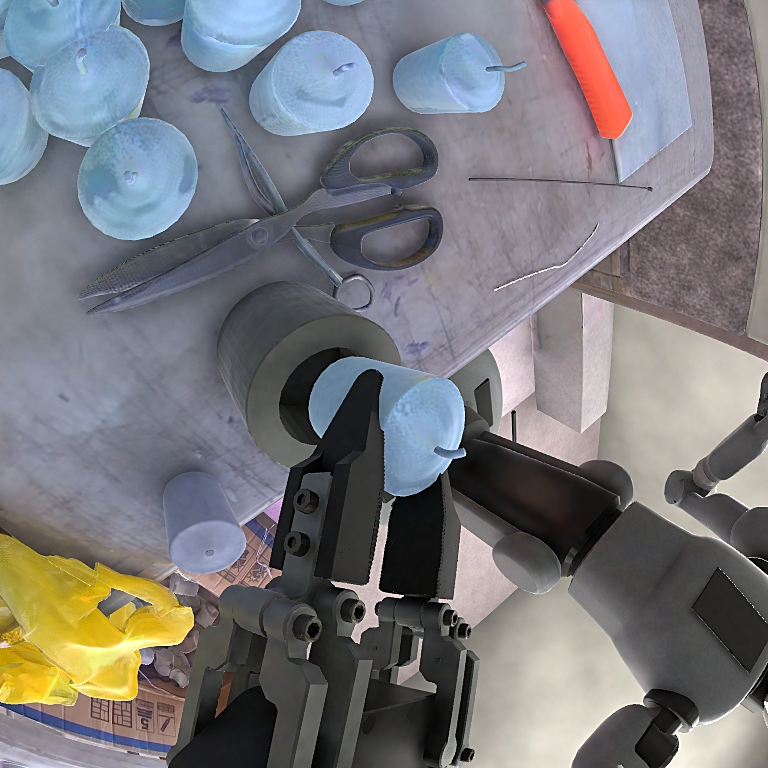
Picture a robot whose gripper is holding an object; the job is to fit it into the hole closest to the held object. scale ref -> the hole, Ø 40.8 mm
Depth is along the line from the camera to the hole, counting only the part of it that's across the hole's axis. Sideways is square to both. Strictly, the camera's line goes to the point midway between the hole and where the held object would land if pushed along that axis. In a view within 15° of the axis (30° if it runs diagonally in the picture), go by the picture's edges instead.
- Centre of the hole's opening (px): (330, 398)
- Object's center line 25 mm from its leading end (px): (390, 422)
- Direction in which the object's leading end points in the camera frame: [-0.64, -0.26, 0.72]
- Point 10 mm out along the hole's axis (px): (343, 411)
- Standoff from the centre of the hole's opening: 5 mm
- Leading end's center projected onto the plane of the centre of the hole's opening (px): (339, 393)
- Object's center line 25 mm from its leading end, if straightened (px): (382, 435)
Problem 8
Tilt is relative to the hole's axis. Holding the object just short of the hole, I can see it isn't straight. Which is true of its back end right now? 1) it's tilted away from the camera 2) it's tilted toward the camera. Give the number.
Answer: 2
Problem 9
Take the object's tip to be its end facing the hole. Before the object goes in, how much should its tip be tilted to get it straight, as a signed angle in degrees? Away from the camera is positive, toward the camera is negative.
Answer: -2°
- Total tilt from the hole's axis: 12°
